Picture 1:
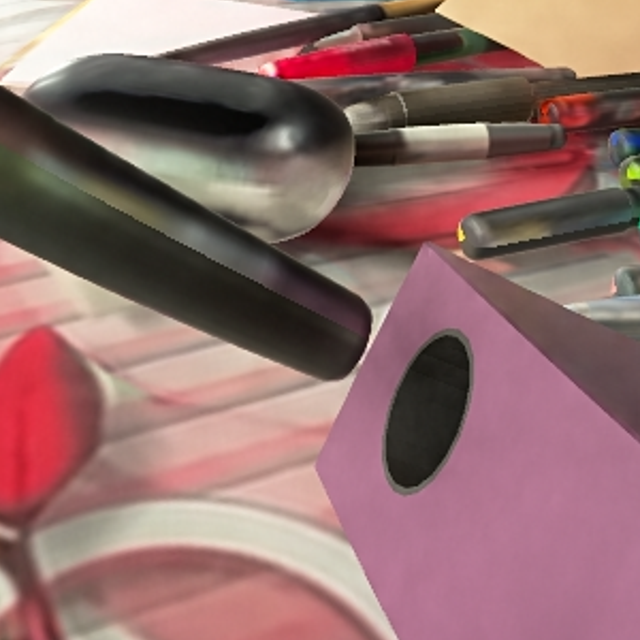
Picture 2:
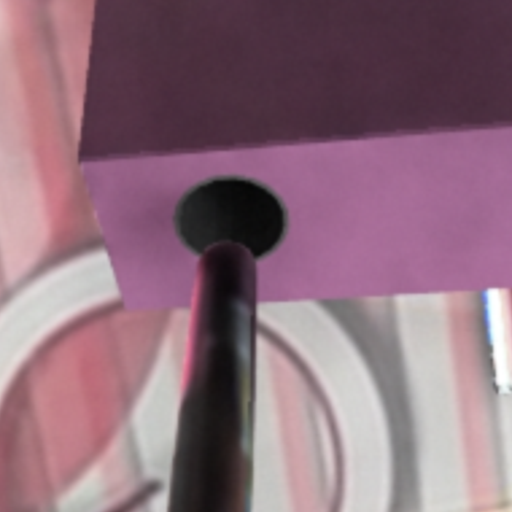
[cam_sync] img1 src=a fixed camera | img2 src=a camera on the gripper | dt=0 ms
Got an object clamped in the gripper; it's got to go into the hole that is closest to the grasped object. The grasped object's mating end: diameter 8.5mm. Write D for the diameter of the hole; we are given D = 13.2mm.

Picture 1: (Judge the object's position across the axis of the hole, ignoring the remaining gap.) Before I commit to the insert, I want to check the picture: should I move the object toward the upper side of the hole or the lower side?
Move it toward the lower side in the picture.

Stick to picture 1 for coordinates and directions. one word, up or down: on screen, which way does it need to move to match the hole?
down

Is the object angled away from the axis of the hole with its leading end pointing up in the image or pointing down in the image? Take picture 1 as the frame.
down

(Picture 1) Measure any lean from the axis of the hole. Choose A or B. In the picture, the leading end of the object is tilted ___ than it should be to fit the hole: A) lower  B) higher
A

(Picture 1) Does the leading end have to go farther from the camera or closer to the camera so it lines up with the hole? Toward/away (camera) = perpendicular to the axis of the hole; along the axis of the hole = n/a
farther

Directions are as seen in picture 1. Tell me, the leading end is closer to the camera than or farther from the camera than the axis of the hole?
closer
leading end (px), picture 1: x=356, y=345
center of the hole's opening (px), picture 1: x=425, y=410
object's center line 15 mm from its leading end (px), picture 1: x=189, y=263
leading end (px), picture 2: x=227, y=259
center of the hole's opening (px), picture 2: x=231, y=222
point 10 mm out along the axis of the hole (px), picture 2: x=227, y=289
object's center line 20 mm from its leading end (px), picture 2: x=217, y=397
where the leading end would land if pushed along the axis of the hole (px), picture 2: x=231, y=203
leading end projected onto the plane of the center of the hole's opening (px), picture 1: x=442, y=380
